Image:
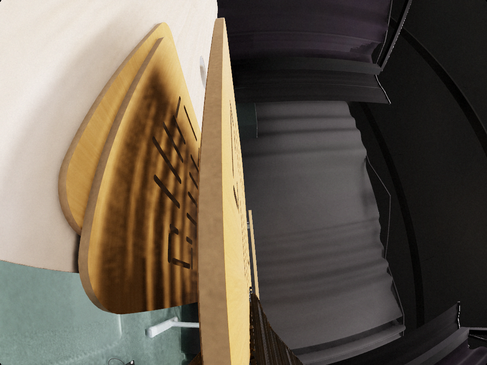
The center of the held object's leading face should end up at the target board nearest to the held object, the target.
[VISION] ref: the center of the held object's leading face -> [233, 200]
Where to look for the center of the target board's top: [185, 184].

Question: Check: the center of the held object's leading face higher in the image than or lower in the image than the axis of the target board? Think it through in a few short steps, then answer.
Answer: Leading end at [233, 200], target board at [185, 184]
Gap along the axis ≈ 30.7 mm
Pushed straight on, it lands at [177, 205]
Its miss has a component of 19.4 px toward the bottom of the picture
Scale that way ≈ 1.73 px/mm
Offset = 19.4 / 1.73 = 11.2 mm
Answer: Lower

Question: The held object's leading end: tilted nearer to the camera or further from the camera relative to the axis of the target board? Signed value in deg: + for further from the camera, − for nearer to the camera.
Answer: 0

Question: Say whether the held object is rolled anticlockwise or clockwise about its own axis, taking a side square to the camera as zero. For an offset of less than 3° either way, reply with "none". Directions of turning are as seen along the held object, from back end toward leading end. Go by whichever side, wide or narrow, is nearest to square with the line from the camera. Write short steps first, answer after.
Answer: Across its leading end, its midline runs from [230, 109] to [242, 340]
Square to the camera, that would run from [225, 81] to [244, 319]
So it's rolled about 24° clockwise
Answer: Clockwise

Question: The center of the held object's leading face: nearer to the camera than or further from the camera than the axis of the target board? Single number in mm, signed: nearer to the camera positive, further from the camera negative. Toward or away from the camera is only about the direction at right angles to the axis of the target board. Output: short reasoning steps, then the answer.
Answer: Leading end at [233, 200], target board at [185, 184]
Gap along the axis ≈ 30.7 mm
Pushed straight on, it lands at [177, 205]
Its miss has a component of 9.0 px nearer to the camera
Scale that way ≈ 0.54 px/mm
Offset = 9.0 / 0.54 = 16.7 mm
Answer: +16.7

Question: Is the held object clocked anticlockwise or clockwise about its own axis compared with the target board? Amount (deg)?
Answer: 0°
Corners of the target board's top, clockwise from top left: [168, 28], [209, 156], [211, 298], [84, 318]
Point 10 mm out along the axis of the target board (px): [200, 183]
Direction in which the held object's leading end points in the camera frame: [-1.00, 0.09, 0.02]
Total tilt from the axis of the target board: 0°
